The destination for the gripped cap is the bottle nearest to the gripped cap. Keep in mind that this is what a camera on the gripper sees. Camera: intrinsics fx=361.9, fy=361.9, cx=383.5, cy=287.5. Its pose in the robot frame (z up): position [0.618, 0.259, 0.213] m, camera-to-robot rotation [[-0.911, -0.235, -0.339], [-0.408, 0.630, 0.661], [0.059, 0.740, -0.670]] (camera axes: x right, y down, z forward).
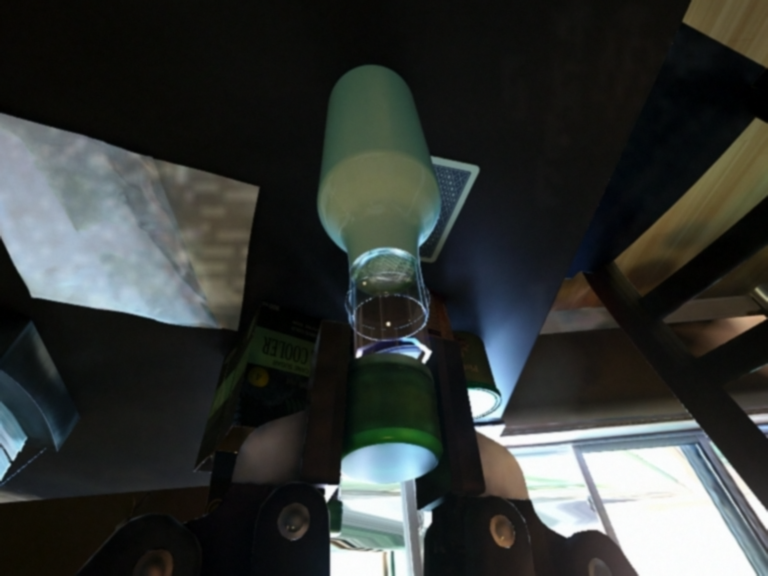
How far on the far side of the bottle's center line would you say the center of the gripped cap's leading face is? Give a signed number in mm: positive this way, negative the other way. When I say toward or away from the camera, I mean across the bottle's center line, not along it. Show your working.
Leading end at (382,382), bottle at (392,358)
Gap along the axis ≈ 5.5 mm
Pushed straight on, it lands at (381,363)
Its miss has a component of 4.4 px away from the camera
Scale that way ≈ 1.95 px/mm
Offset = 4.4 / 1.95 = 2.3 mm
Final answer: 2.3
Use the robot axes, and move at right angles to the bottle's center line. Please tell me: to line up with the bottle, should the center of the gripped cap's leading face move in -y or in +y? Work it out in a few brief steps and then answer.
Move right ≈ 2.9 mm, along [-0.89, -0.45, 0.00]
Move away from the camera ≈ -2.2 mm, along [-0.45, 0.89, 0.00]
y: 2.9 × -0.45 + -2.2 × 0.89 = -3.3 mm
Final answer: -y
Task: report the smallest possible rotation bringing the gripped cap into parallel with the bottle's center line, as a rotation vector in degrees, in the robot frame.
[-5, -3, 0]
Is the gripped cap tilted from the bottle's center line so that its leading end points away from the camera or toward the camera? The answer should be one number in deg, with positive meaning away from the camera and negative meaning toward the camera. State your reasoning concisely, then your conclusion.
If it were straight, the gripped cap would be seen about 63° from end-on
It's seen about 56° from end-on
Its tail end leans 63 - 56 = 7° toward the camera, so its leading end points away from the camera
Final answer: 7
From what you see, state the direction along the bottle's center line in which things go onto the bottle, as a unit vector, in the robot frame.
[0.00, 0.00, -1.00]
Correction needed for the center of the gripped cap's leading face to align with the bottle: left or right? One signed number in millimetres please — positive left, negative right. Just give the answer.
-2.9
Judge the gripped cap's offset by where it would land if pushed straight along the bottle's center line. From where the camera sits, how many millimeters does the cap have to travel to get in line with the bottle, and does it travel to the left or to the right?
2.9 mm, to the right
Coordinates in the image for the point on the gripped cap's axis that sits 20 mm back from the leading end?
(387,461)
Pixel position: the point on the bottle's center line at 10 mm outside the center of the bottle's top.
(395,394)
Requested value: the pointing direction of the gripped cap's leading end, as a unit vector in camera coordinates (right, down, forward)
[-0.05, -0.66, 0.74]
